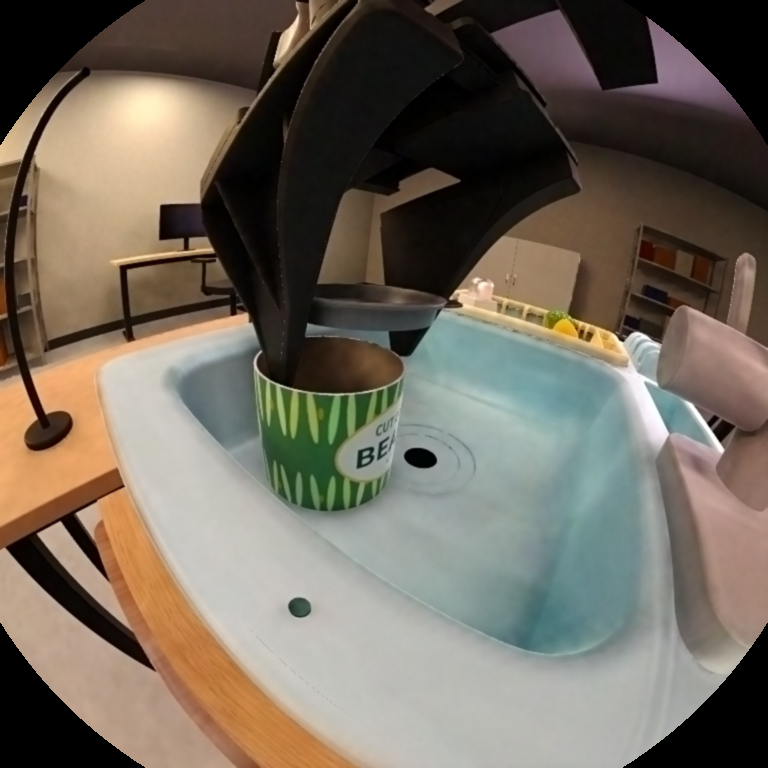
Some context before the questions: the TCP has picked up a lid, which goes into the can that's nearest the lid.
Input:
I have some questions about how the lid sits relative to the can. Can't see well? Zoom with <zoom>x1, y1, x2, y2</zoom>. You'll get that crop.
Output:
<zoom>160, 200, 520, 560</zoom>
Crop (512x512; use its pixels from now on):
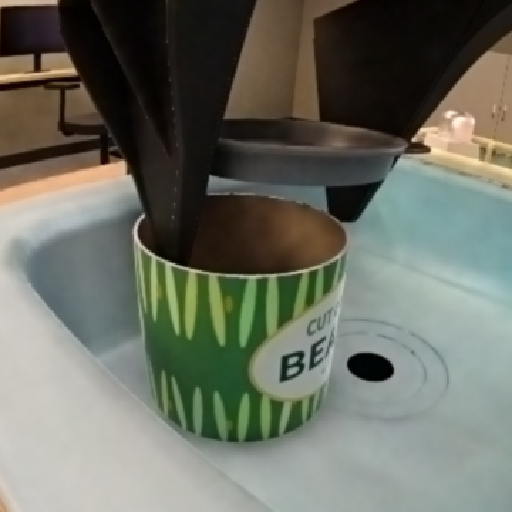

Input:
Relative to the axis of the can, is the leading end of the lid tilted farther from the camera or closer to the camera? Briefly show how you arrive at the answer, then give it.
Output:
If it were straight, the lid would be seen about 77° from end-on
It's seen about 79° from end-on
Its top leans 79 - 77 = 2° farther from the camera, so its leading end points closer to the camera
So: closer

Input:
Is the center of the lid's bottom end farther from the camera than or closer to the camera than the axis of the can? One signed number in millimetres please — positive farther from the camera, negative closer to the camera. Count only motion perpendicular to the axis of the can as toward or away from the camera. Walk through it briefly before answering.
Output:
Leading end at (288, 162), can at (242, 226)
Gap along the axis ≈ 18.0 mm
Pushed straight in, it lands at (283, 221)
Its miss has a component of 7.7 px farther from the camera
Scale that way ≈ 1.25 px/mm
Offset = 7.7 / 1.25 = 6.2 mm
So: 6.2

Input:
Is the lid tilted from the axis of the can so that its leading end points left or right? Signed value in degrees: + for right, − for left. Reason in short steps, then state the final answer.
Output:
Leading end at (288, 162)
10 mm back along its center line: (290, 127)
If it were straight, that would be at (291, 127)
The difference has a component of 0.9 px left
At about 3.59 px/mm, that's 0.9 / 3.59 = 0.3 mm
Its top leans asin(0.3 / 10) = 2° that way, so its leading end points right
So: 2

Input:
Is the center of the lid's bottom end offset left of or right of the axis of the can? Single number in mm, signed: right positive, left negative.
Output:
11.7

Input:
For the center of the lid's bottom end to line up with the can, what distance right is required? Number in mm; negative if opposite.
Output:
-11.7

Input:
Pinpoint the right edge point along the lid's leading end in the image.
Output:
(386, 169)

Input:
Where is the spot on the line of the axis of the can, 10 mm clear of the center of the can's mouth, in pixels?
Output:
(243, 192)

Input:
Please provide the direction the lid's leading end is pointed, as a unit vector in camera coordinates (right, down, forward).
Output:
[-0.08, 0.92, 0.39]

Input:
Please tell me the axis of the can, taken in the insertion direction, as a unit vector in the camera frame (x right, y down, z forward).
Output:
[-0.11, 0.90, 0.43]
